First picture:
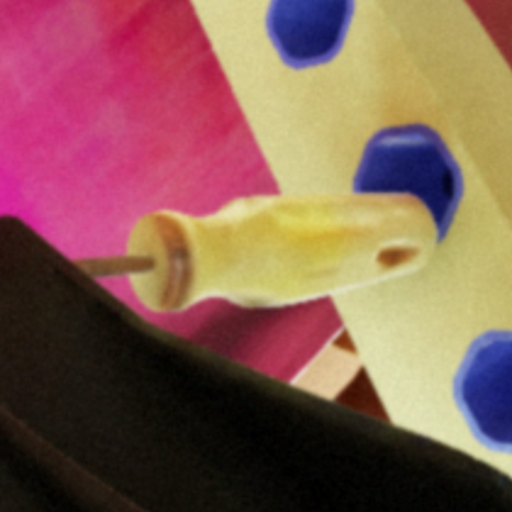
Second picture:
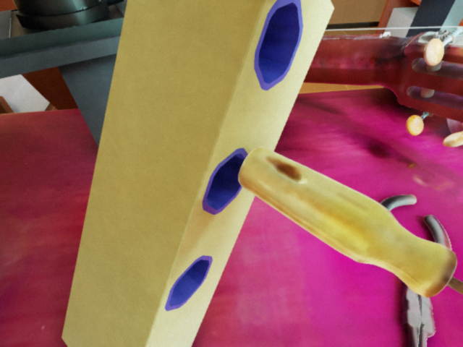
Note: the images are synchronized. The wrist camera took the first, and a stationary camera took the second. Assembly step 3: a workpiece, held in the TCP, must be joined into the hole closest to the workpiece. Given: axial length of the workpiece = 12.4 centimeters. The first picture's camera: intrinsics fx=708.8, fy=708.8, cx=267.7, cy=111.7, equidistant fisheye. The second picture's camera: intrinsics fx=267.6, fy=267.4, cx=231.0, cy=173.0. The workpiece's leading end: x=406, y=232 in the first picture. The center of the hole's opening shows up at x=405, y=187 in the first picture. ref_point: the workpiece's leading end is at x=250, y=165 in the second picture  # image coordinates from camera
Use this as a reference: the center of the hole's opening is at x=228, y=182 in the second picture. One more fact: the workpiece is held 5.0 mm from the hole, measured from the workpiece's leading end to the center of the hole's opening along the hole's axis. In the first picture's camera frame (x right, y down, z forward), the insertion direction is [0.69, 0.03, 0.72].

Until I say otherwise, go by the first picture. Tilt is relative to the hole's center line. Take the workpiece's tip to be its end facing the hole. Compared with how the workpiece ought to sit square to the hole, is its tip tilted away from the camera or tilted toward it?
Toward it

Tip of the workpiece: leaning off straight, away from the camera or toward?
Toward

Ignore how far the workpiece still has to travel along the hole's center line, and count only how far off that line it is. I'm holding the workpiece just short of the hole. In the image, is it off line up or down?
down

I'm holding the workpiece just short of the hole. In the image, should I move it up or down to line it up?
up

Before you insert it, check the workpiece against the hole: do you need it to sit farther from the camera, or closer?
Farther

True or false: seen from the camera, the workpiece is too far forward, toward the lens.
True

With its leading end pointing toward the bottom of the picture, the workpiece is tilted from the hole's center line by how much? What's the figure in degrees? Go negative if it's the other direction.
+1.3

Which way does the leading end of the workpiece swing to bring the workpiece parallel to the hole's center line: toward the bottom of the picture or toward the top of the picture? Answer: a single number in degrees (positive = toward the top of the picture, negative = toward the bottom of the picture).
+1.3
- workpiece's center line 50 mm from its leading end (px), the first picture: x=233, y=254
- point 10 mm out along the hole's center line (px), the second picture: x=248, y=194
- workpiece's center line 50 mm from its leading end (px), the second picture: x=381, y=241
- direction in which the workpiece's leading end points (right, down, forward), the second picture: [-0.78, -0.48, 0.40]
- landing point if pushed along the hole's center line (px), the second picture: x=239, y=159
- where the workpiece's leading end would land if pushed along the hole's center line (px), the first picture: x=418, y=229

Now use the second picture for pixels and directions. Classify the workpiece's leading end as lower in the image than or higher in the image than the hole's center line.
higher

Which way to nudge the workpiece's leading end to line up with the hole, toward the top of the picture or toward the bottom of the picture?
down
